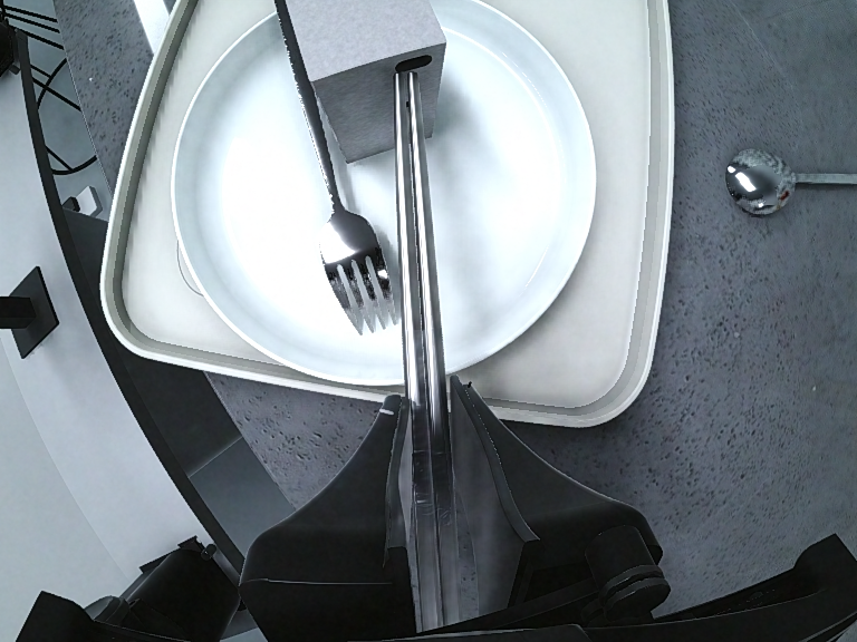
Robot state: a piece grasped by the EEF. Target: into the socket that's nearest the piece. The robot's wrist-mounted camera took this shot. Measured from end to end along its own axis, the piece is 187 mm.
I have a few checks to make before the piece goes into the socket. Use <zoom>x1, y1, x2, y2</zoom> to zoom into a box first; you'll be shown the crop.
<zoom>350, 30, 510, 190</zoom>
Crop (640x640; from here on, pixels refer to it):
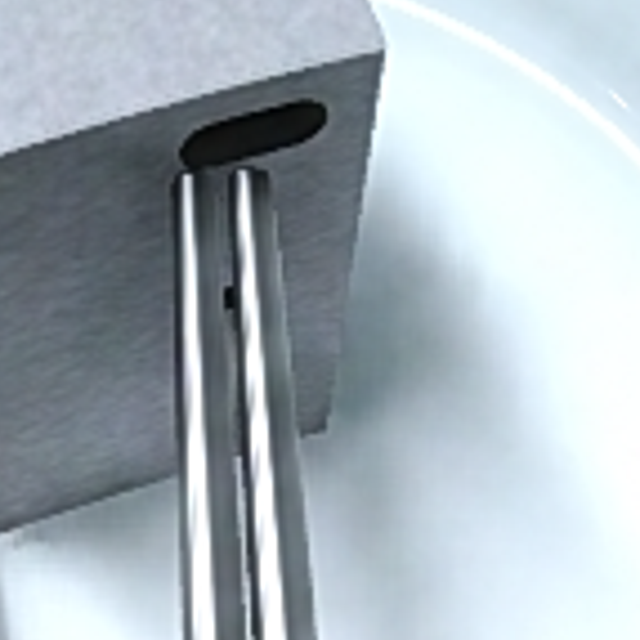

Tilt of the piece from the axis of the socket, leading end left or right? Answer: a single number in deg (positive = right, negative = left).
15

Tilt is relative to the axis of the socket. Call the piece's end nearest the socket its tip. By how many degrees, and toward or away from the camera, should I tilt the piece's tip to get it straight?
2 degrees, toward the camera.

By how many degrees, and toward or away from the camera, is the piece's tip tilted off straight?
2 degrees, away from the camera.

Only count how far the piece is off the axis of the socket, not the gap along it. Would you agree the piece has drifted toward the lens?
No

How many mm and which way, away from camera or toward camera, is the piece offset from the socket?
1 mm away from the camera.

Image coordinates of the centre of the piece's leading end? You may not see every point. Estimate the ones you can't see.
(221, 174)

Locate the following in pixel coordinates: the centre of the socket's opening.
(253, 134)

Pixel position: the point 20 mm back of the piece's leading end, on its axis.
(236, 420)

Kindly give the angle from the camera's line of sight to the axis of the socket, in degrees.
61

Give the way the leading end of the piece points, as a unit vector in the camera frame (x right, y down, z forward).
[-0.06, -1.00, -0.06]

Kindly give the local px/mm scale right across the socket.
13.8

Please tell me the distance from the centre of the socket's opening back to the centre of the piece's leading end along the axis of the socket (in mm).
2

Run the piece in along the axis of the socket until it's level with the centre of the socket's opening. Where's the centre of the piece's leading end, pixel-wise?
(214, 156)
